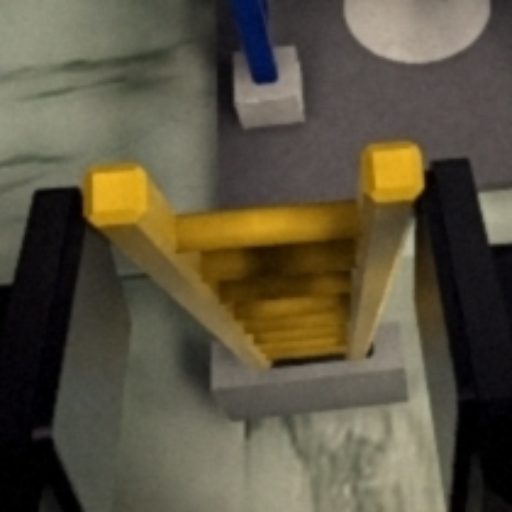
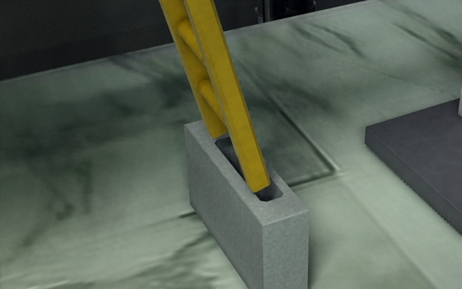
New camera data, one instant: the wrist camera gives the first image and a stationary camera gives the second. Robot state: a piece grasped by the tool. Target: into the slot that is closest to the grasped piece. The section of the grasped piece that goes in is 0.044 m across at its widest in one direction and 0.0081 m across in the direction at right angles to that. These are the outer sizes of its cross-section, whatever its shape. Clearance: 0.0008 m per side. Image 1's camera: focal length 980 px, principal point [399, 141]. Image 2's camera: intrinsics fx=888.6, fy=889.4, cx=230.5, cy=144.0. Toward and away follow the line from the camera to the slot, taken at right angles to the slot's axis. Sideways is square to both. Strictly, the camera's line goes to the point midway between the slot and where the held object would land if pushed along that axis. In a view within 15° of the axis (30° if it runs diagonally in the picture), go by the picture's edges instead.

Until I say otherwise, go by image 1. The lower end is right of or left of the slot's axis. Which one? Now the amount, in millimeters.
left, 2.7 mm
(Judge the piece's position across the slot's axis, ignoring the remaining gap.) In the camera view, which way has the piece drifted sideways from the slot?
To the left
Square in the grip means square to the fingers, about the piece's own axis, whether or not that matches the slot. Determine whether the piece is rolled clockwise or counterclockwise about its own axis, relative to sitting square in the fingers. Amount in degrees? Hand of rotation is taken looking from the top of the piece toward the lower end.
0°
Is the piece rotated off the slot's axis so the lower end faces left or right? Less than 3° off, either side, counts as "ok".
ok
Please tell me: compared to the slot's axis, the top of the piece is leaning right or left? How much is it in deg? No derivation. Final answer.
0°
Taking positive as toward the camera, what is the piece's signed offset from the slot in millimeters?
+2.3 mm
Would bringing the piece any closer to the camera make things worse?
Yes
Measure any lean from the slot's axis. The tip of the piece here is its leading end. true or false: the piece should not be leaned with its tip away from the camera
true
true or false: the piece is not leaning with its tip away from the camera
false
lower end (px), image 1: [308, 355]
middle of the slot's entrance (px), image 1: [314, 351]
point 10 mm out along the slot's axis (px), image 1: [311, 342]
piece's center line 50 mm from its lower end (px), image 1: [304, 342]
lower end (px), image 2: [238, 157]
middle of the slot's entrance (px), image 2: [247, 167]
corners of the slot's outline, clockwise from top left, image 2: [212, 141], [234, 135], [285, 195], [262, 203]
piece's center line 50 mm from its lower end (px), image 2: [205, 61]
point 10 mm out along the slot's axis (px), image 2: [246, 146]
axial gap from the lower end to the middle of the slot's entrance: 4.5 mm
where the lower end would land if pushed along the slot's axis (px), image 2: [238, 166]
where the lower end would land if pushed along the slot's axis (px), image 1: [309, 359]
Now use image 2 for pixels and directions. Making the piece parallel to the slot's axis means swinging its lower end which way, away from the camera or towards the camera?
towards
